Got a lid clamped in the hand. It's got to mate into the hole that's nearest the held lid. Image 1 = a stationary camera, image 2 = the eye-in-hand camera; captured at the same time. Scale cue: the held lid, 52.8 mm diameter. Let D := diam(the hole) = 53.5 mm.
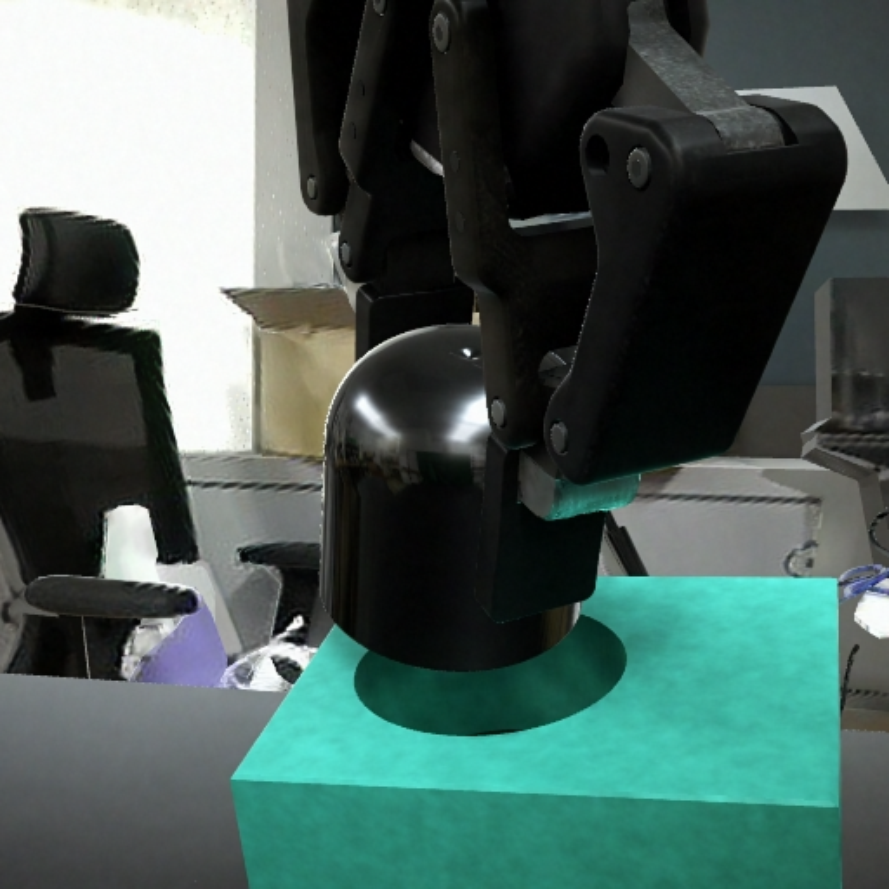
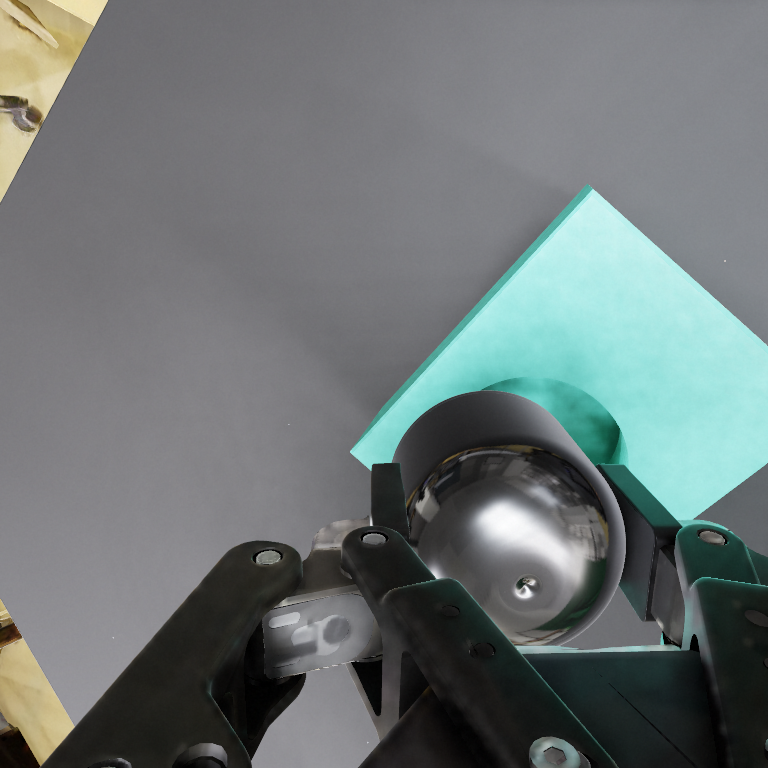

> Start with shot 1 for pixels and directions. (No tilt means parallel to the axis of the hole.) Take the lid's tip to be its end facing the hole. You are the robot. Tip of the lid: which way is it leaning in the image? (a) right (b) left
b
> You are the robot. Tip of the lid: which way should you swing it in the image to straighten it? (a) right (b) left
a
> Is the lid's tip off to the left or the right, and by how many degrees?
The left, 9°
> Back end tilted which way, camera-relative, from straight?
Toward the camera.
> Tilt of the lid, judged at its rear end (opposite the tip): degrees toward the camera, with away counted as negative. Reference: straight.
13°
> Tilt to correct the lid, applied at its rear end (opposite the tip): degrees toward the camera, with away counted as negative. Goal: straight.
-13°
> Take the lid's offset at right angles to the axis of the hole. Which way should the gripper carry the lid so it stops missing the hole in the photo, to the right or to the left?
It should carry it to the right.
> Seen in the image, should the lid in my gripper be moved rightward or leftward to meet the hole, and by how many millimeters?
Rightward, 5.8 mm
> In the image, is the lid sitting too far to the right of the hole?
No
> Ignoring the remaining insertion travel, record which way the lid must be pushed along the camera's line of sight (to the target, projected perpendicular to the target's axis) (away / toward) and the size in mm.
Toward, 11.3 mm
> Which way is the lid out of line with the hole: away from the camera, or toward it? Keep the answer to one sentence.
It is out of line away from the camera.
